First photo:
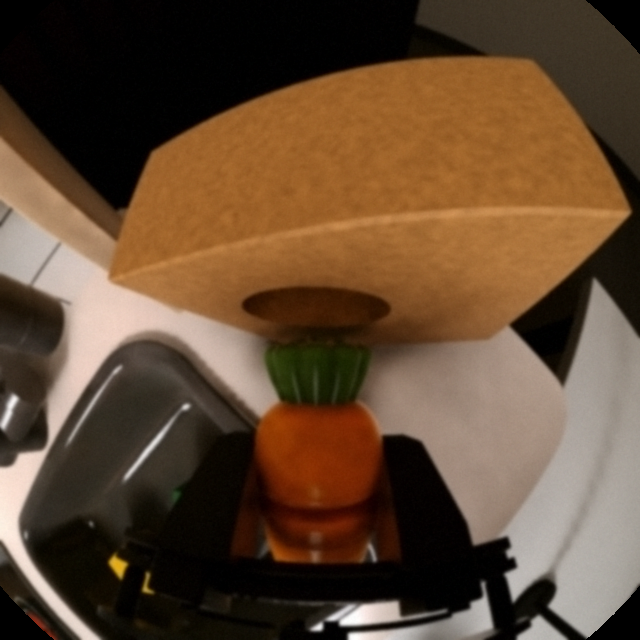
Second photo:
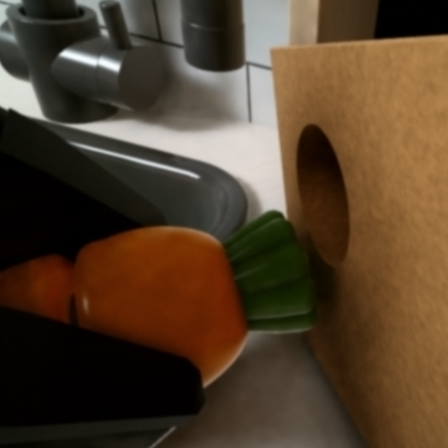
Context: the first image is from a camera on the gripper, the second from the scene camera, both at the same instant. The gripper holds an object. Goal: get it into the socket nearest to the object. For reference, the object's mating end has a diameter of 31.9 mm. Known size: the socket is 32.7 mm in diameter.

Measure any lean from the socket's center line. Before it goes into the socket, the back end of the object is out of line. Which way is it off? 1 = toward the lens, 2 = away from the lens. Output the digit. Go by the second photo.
2

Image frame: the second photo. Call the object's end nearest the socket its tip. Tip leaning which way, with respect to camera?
Toward the camera.

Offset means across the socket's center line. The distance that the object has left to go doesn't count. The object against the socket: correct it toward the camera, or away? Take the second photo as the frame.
toward the camera

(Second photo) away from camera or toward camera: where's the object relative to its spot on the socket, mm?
away from camera, 14.6 mm

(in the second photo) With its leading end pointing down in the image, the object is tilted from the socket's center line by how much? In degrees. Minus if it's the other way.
-4

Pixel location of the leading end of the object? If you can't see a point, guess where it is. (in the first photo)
(317, 336)

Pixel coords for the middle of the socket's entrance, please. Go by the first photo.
(316, 311)

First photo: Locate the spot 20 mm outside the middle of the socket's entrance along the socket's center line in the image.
(313, 403)

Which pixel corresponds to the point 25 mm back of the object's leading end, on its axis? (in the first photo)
(318, 422)

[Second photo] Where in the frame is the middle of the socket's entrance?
(319, 196)

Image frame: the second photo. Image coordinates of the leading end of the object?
(307, 263)

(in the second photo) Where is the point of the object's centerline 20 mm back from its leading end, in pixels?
(227, 290)

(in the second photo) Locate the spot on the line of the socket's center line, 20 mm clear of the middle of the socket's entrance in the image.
(227, 213)

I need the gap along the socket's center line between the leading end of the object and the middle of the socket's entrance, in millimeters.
2.0

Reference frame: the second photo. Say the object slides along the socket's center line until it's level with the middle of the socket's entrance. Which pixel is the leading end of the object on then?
(315, 261)

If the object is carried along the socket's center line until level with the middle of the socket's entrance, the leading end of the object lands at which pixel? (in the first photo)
(318, 330)

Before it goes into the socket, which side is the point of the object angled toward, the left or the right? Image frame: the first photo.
It's angled toward the left.
